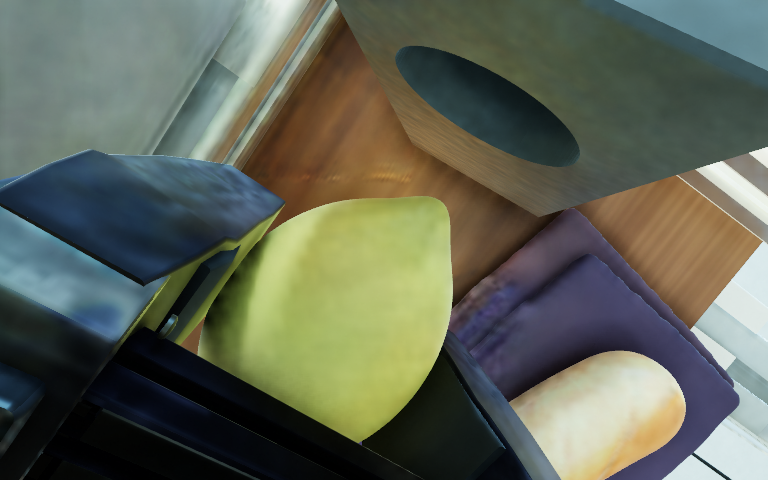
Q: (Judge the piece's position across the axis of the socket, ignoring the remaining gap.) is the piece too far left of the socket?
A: no
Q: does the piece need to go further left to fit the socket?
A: yes
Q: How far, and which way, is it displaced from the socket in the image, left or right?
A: 2.0 mm right
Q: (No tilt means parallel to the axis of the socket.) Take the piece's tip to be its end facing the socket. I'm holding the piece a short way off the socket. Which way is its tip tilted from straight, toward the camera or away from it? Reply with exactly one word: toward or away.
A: toward
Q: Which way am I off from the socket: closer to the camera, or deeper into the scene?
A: Deeper into the scene.
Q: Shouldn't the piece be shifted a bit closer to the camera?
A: Yes
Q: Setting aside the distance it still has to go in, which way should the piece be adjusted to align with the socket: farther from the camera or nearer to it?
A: Nearer
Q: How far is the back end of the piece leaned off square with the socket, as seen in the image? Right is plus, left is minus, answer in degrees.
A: -11°
